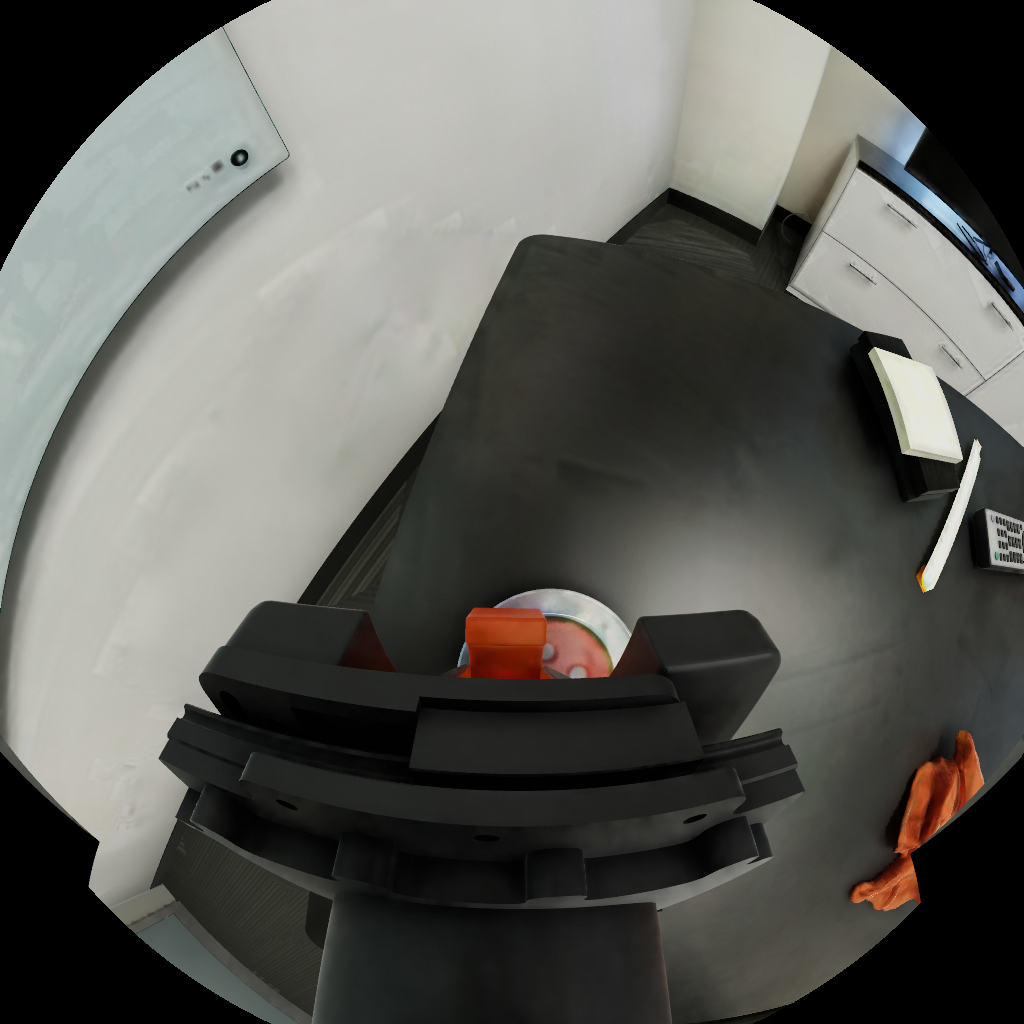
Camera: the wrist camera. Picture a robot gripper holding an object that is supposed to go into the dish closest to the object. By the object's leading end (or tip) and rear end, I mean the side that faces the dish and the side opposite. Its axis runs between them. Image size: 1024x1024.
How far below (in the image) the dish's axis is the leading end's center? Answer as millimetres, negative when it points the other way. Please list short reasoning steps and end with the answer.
Leading end at (505, 674), dish at (549, 682)
Gap along the axis ≈ 7.2 mm
Pushed straight in, it lands at (507, 672)
Its miss has a component of 10.1 px toward the top of the picture
Scale that way ≈ 2.08 px/mm
Offset = 10.1 / 2.08 = 4.9 mm
Answer: -4.9
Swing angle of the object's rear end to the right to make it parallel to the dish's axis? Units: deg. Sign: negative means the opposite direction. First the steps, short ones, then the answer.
Leading end at (505, 674)
10 mm back along its center line: (505, 680)
If it were straight, that would be at (502, 677)
The difference has a component of 2.7 px to the right
At about 2.37 px/mm, that's 2.7 / 2.37 = 1.1 mm
Its rear end leans asin(1.1 / 10) = 6° that way, so its leading end points to the left
Answer: -6
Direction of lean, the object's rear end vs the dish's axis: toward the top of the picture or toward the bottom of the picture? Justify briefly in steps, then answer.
Leading end at (505, 674)
10 mm back along its center line: (505, 680)
If it were straight, that would be at (502, 677)
The difference has a component of 3.4 px toward the bottom of the picture
At about 2.28 px/mm, that's 3.4 / 2.28 = 1.5 mm
Its rear end leans asin(1.5 / 10) = 9° that way, so its leading end points toward the top of the picture
Answer: down
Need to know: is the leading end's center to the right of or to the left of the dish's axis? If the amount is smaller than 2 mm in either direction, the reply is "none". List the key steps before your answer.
Leading end at (505, 674), dish at (549, 682)
Gap along the axis ≈ 7.2 mm
Pushed straight in, it lands at (507, 672)
Its miss has a component of 41.9 px to the left
Scale that way ≈ 2.17 px/mm
Offset = 41.9 / 2.17 = 19.3 mm
Answer: left
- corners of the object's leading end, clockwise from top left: (472, 607), (540, 608), (537, 734), (472, 733)
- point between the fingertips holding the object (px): (503, 673)
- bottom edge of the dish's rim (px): (548, 765)
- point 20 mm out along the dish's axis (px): (548, 690)
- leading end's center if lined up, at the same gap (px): (549, 684)
